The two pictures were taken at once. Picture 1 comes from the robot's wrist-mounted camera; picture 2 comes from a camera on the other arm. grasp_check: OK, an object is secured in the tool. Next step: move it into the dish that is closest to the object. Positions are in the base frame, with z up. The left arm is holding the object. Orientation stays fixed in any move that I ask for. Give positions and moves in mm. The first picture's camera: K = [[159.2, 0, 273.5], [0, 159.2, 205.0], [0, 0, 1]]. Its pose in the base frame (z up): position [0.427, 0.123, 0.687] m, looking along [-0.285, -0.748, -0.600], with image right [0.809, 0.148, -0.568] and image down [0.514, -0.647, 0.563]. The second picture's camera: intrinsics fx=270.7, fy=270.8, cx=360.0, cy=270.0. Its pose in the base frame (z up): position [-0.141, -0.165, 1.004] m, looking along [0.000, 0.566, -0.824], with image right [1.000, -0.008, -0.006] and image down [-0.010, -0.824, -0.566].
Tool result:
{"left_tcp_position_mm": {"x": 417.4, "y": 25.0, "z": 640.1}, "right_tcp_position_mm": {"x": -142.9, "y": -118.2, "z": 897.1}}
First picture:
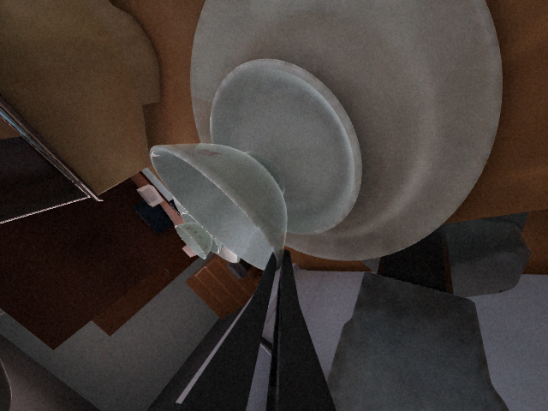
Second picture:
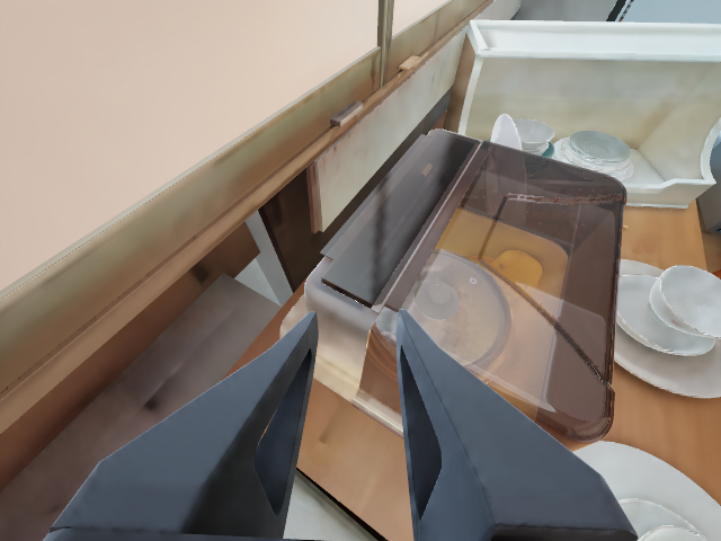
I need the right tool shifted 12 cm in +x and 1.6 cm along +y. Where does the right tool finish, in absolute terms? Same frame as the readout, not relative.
{"x": -22.9, "y": -102.2, "z": 897.1}
